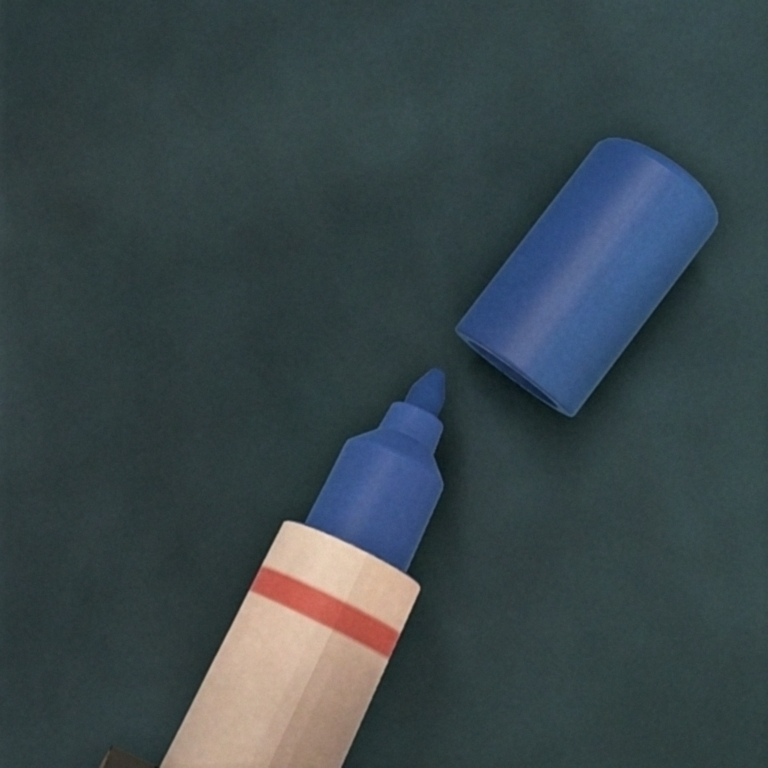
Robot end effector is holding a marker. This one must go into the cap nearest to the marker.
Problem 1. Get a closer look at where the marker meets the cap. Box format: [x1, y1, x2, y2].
[170, 260, 590, 680]
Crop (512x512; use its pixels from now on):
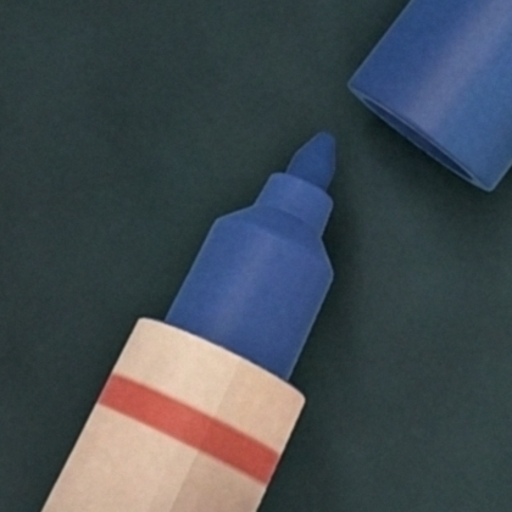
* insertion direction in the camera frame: [0.60, -0.80, -0.02]
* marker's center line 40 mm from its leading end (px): (155, 499)
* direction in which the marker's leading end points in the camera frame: [0.42, -0.86, 0.29]
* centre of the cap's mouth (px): (417, 138)
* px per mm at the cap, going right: 9.5
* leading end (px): (328, 134)
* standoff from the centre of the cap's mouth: 5.4 mm

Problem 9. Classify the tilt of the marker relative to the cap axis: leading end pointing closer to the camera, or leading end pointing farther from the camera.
farther
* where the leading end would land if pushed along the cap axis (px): (359, 93)

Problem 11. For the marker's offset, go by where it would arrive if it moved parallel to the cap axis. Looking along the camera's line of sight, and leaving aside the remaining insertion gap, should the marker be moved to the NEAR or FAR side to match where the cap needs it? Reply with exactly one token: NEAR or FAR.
FAR

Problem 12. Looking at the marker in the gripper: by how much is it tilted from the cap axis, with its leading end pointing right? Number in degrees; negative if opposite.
-12

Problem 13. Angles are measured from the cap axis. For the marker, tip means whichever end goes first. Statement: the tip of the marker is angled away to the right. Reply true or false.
false
